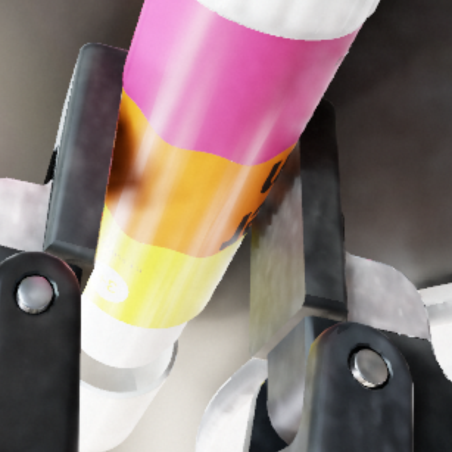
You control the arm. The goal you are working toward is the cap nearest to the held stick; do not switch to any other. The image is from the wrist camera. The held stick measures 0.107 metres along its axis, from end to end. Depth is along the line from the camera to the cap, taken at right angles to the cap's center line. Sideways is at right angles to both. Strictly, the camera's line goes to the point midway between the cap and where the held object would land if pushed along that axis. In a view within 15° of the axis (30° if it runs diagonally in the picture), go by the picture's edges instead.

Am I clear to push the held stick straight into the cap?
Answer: Yes. It's lined up and straight, so push it straight in.
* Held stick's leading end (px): (118, 315)
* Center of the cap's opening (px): (112, 328)
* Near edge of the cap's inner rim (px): (85, 383)
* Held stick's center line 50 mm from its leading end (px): (184, 159)
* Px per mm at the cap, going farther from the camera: 4.0
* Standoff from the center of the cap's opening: 5.6 mm
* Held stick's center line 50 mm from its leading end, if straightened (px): (192, 163)
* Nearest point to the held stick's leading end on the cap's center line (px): (118, 315)
